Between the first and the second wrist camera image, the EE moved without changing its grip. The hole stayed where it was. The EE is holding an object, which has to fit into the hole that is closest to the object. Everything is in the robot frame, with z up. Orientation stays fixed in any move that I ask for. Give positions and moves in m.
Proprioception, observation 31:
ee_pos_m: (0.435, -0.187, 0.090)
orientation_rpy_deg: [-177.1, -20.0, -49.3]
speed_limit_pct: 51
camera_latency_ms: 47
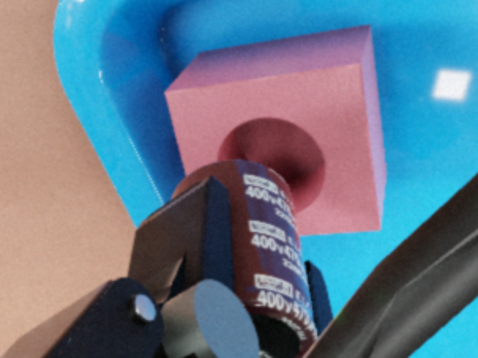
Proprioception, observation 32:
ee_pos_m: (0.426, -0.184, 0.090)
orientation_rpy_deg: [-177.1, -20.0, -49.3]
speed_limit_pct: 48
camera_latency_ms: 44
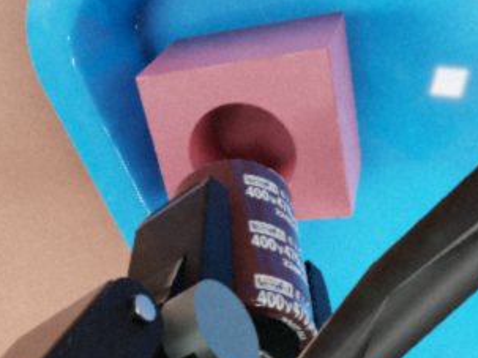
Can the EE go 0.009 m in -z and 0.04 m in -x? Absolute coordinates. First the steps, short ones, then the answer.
Now at (0.426, -0.184, 0.090)
Move by (-0.040, 0.000, -0.009)
x: 0.426 - 0.040 = 0.386
y: -0.184 + 0.000 = -0.184
z: 0.090 - 0.009 = 0.081
Answer: (0.386, -0.184, 0.081)
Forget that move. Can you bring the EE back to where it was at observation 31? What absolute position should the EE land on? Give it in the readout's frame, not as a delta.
(0.435, -0.187, 0.090)
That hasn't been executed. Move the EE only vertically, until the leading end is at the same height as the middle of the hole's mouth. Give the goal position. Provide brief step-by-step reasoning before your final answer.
Now at (0.426, -0.184, 0.090)
Move by (0.000, 0.000, -0.032)
x: 0.426 + 0.000 = 0.426
y: -0.184 + 0.000 = -0.184
z: 0.090 - 0.032 = 0.058
Answer: (0.426, -0.184, 0.058)
